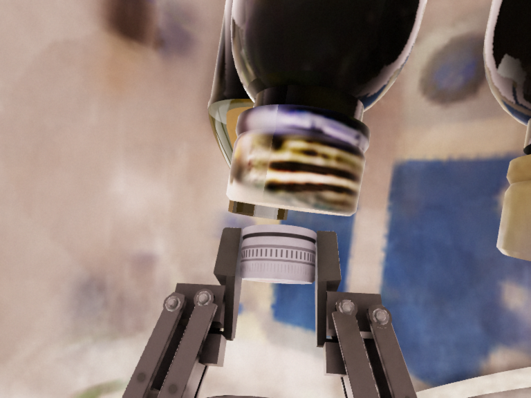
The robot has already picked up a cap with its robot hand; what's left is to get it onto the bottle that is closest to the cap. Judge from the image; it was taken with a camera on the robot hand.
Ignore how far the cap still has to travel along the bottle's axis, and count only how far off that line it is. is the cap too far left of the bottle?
no

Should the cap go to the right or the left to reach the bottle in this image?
The left

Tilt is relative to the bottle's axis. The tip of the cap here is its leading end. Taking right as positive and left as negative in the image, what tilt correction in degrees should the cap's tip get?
5°

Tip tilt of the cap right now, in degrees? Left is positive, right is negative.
+5°

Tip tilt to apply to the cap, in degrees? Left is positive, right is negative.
-5°

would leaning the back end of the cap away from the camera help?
yes

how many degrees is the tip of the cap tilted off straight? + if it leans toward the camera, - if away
-18°

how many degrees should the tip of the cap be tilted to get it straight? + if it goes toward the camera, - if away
+18°
